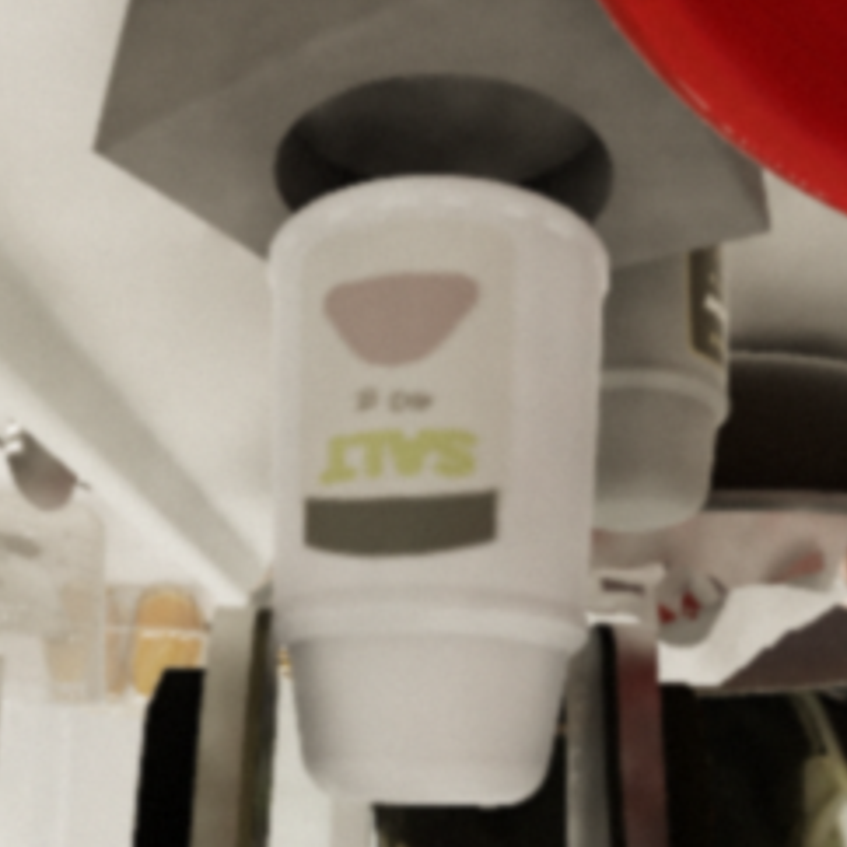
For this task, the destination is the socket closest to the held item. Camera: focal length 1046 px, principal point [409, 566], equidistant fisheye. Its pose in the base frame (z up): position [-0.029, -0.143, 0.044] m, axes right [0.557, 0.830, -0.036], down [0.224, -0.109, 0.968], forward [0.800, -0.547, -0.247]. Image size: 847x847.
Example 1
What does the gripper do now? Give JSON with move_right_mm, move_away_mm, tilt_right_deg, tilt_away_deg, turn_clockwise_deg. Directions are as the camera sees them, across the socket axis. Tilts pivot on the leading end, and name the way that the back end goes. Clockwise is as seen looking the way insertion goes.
{"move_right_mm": 0.4, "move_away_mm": 0.3, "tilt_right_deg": 0, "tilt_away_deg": -1, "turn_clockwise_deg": 0}
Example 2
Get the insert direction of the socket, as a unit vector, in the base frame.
[0.00, 0.00, -1.00]
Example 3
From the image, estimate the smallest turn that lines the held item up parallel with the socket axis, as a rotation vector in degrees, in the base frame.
[0, -1, 0]
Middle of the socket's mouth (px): [443, 183]
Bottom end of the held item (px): [438, 268]
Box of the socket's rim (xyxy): [274, 73, 612, 268]
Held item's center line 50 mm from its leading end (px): [428, 633]
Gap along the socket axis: 15 mm
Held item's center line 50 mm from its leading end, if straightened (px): [427, 631]
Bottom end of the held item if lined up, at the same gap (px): [441, 269]
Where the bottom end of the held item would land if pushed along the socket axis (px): [440, 182]
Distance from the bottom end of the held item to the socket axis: 0 mm
